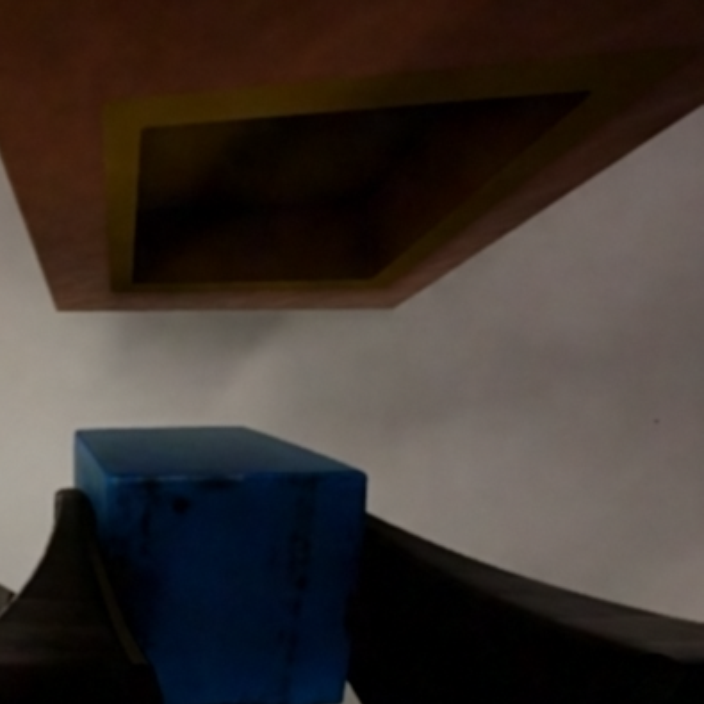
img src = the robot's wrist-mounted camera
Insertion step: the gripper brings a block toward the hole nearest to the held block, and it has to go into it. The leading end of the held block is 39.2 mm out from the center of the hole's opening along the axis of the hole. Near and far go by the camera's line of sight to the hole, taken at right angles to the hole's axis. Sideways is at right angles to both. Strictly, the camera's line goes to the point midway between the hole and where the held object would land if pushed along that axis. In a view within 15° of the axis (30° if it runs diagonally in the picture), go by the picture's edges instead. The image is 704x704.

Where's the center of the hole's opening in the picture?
x=282, y=221
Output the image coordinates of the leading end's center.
x=191, y=444
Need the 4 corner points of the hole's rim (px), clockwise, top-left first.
x=140, y=127, x=598, y=89, x=371, y=279, x=131, y=284
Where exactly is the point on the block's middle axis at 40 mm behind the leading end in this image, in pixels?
x=184, y=602
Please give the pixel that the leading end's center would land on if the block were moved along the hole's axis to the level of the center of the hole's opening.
x=195, y=284
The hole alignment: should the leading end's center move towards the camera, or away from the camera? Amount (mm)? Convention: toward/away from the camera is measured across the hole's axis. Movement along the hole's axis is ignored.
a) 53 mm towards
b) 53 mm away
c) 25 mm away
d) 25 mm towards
d
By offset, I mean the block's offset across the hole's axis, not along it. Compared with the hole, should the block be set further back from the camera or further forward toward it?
Further forward
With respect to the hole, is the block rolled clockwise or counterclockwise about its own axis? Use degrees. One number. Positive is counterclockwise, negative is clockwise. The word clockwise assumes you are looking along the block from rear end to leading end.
-13.2
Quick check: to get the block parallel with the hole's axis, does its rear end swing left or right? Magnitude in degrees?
right, 2.2°
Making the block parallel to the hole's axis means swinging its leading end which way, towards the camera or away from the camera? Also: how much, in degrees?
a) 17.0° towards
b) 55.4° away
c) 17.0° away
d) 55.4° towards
c
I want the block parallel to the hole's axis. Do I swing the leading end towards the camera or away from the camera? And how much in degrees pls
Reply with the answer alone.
away, 17.0°
